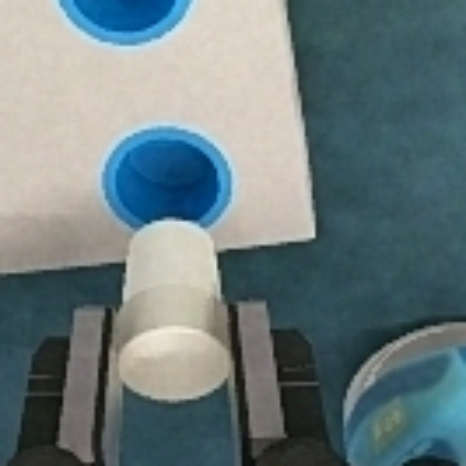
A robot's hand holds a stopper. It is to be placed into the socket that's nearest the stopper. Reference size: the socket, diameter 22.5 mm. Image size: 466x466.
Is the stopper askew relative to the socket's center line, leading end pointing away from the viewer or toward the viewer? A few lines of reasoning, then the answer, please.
Leading end at (171, 247)
30 mm back along its center line: (173, 367)
If it were straight, that would be at (161, 346)
The difference has a component of 22.3 px away from the viewer
At about 4.34 px/mm, that's 22.3 / 4.34 = 5.1 mm
Its rear end leans asin(5.1 / 30) = 10° that way, so its leading end points toward the viewer
Final answer: Toward
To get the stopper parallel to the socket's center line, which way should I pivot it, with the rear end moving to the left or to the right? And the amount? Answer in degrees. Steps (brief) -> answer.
Leading end at (171, 247)
30 mm back along its center line: (173, 367)
If it were straight, that would be at (161, 346)
The difference has a component of 15.0 px to the right
At about 5.77 px/mm, that's 15.0 / 5.77 = 2.6 mm
Its rear end leans asin(2.6 / 30) = 5° that way, so its leading end points to the left
Final answer: 5° left
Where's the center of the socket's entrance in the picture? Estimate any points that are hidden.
(167, 184)
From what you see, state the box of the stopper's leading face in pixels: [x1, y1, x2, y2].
[128, 217, 214, 276]
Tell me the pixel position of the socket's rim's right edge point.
(219, 189)
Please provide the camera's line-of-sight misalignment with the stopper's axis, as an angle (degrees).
45
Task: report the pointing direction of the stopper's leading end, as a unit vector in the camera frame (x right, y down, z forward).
[-0.03, -0.58, 0.81]
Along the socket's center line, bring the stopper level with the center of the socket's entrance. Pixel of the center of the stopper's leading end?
(178, 177)
